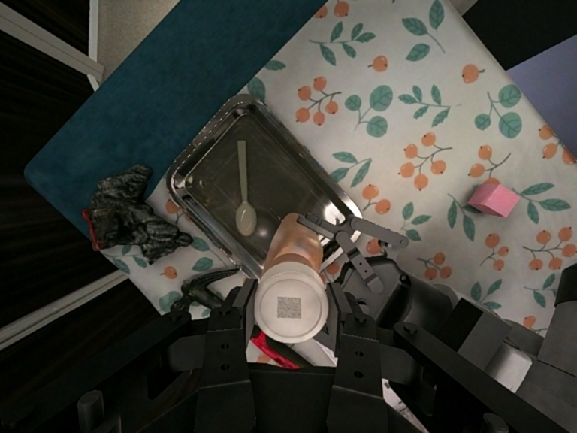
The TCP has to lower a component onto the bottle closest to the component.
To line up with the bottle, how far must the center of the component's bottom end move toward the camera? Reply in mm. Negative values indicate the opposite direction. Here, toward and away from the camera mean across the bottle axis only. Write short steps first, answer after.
Leading end at (291, 294), bottle at (290, 286)
Gap along the axis ≈ 20.0 mm
Pushed straight on, it lands at (290, 282)
Its miss has a component of 4.5 px toward the camera
Scale that way ≈ 1.41 px/mm
Offset = 4.5 / 1.41 = 3.2 mm
=> -3.2
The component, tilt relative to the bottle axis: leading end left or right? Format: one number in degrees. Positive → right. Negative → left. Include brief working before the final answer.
Leading end at (291, 294)
10 mm back along its center line: (290, 302)
If it were straight, that would be at (291, 302)
The difference has a component of 0.2 px left
At about 1.77 px/mm, that's 0.2 / 1.77 = 0.1 mm
Its tail end leans asin(0.1 / 10) = 1° that way, so its leading end points right
=> 1
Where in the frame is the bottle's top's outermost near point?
(290, 260)
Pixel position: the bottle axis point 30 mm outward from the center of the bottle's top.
(291, 307)
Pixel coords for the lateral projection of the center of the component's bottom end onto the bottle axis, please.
(291, 299)
